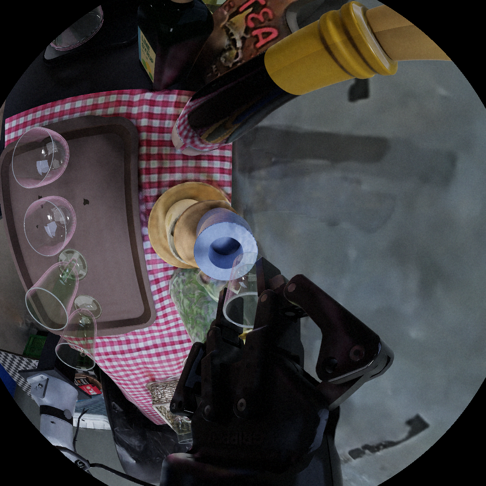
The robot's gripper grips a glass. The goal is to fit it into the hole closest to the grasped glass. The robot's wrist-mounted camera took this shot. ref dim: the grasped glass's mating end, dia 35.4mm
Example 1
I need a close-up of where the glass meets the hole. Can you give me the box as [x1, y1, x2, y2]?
[180, 190, 300, 310]
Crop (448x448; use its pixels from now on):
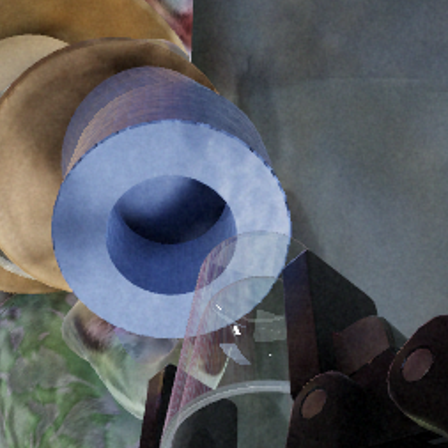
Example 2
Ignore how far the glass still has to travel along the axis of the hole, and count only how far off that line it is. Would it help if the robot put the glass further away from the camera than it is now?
No
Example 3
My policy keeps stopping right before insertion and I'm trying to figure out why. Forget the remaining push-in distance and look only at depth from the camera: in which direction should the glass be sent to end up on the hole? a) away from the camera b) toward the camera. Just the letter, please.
b
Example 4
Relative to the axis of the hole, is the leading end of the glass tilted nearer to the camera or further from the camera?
Nearer
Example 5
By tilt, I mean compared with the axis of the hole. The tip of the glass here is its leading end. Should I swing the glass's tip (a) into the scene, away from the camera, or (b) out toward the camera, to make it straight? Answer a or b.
a
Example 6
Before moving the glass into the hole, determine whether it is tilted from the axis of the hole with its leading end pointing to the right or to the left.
Right
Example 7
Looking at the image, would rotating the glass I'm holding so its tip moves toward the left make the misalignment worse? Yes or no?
No
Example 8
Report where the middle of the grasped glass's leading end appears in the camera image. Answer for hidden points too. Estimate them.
(260, 279)
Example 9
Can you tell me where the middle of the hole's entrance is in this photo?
(171, 237)
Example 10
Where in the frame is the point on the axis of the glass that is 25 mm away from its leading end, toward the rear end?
(261, 347)
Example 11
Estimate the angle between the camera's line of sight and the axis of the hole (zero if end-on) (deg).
25 deg
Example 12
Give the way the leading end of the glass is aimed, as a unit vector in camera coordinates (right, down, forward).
[0.01, -0.50, 0.87]
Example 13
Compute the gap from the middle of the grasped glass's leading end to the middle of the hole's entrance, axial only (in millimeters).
24 mm
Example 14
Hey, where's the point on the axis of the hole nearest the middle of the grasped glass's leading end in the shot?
(171, 279)
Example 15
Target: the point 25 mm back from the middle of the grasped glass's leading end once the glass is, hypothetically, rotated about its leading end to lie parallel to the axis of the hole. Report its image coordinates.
(274, 333)
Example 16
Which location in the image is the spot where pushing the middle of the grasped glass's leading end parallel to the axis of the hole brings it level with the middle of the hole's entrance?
(249, 237)
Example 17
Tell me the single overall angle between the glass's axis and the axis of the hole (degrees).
10 deg
